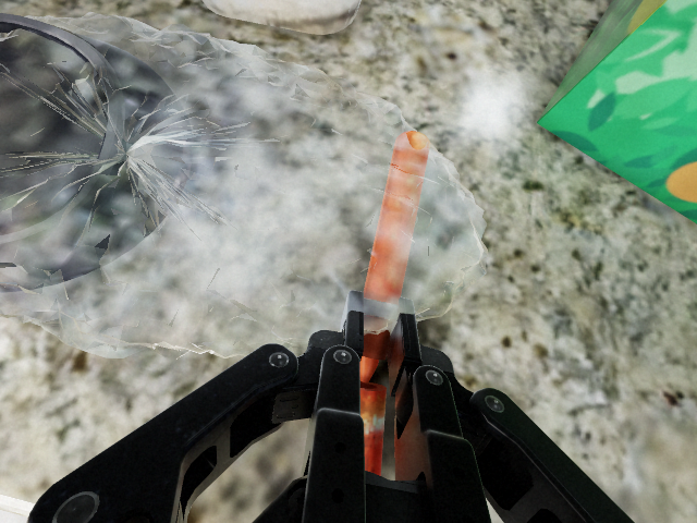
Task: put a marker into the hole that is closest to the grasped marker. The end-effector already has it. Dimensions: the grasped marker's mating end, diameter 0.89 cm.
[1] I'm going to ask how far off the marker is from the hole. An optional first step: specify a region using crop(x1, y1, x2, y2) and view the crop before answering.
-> crop(310, 290, 420, 400)
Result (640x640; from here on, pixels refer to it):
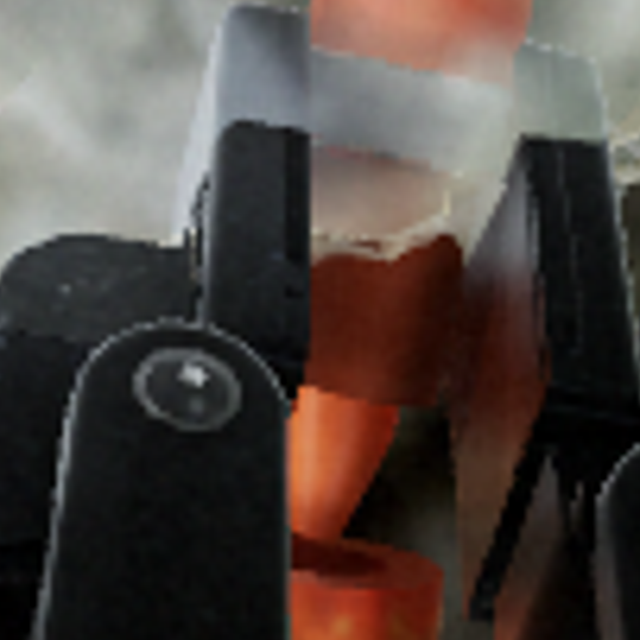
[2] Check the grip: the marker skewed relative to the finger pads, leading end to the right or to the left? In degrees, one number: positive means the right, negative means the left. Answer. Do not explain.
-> 0
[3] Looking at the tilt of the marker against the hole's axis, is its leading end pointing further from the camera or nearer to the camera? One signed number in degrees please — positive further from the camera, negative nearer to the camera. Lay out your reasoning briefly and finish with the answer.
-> If it were straight, the marker would be seen about 80° from end-on
It's seen about 76° from end-on
Its rear end leans 80 - 76 = 4° nearer to the camera, so its leading end points further from the camera
So: +4
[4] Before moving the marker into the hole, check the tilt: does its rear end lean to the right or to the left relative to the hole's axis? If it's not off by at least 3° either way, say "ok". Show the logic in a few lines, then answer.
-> Leading end at (313, 531)
10 mm back along its center line: (340, 399)
If it were straight, that would be at (322, 395)
The difference has a component of 17.8 px to the right
At about 13.04 px/mm, that's 17.8 / 13.04 = 1.4 mm
Its rear end leans asin(1.4 / 10) = 8° that way, so its leading end points to the left
So: right
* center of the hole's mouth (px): (317, 558)
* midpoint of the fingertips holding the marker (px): (386, 136)
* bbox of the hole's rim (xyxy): [247, 543, 388, 575]
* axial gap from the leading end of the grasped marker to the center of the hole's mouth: 1.6 mm
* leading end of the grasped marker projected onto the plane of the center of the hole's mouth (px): (311, 554)
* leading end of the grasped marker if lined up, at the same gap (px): (319, 536)
